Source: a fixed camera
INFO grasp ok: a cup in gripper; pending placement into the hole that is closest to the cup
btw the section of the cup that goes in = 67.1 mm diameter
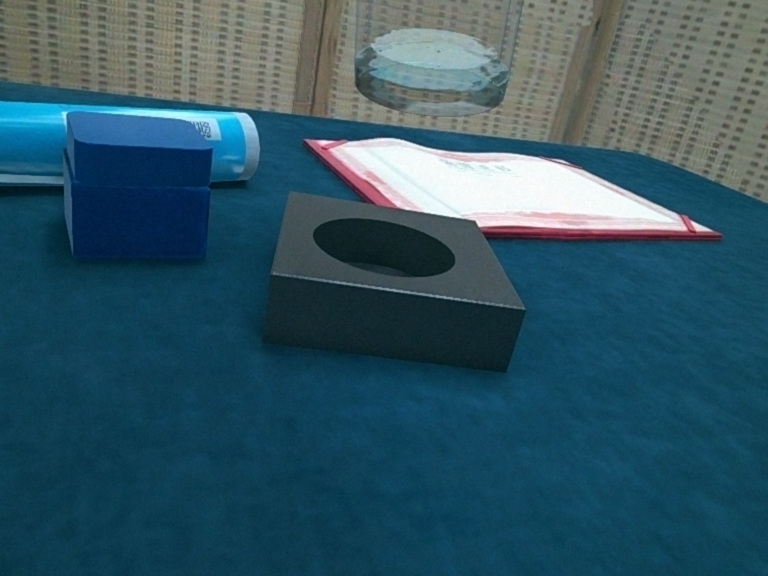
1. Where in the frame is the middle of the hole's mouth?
(384, 245)

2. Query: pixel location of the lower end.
(429, 87)

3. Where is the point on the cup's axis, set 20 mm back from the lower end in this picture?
(434, 40)

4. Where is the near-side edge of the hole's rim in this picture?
(378, 273)

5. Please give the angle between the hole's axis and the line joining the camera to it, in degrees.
69

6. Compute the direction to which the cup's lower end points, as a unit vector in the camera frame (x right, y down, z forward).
[-0.07, 0.79, 0.61]

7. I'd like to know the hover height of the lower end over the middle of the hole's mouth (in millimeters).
75.1

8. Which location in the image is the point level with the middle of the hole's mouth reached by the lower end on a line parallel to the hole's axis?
(396, 243)

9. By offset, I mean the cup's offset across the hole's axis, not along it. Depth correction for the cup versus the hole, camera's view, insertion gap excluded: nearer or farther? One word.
nearer

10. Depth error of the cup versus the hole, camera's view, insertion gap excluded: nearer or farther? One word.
farther

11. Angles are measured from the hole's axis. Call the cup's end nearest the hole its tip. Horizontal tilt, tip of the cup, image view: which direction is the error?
Right

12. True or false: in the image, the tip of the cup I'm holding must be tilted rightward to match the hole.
False

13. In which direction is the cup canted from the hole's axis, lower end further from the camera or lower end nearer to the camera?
further

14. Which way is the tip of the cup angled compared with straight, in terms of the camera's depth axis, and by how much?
Away from the camera, 13°

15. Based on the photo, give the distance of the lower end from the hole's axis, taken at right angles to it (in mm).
7.7
